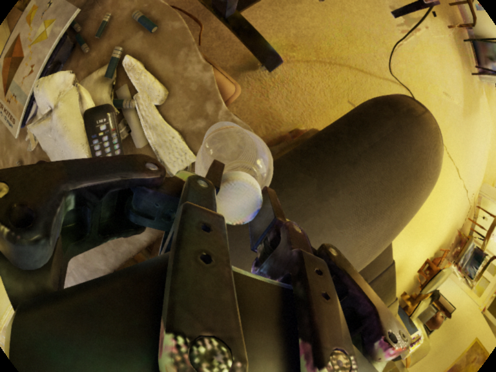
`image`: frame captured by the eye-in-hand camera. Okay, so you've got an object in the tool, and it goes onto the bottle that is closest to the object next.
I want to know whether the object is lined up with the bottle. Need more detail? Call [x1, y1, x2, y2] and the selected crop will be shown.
[180, 120, 280, 220]
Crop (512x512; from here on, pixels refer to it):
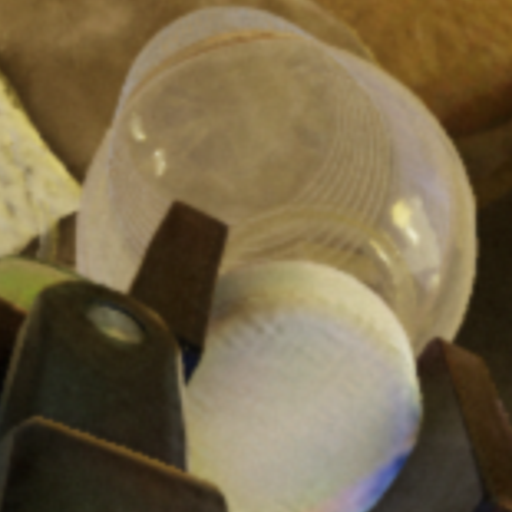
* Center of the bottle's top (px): [318, 350]
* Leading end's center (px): [284, 383]
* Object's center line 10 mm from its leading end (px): [284, 423]
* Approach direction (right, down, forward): [-0.17, -0.36, 0.92]
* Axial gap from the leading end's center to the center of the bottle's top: 9.7 mm
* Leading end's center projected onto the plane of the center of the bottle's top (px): [275, 350]
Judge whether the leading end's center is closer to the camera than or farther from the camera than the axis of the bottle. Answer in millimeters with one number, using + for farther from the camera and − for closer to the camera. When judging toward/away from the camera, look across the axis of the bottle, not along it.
-1.7
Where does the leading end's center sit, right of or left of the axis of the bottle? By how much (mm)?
4.9 mm left
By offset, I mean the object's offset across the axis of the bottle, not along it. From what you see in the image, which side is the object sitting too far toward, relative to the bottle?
The left
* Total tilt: 7°
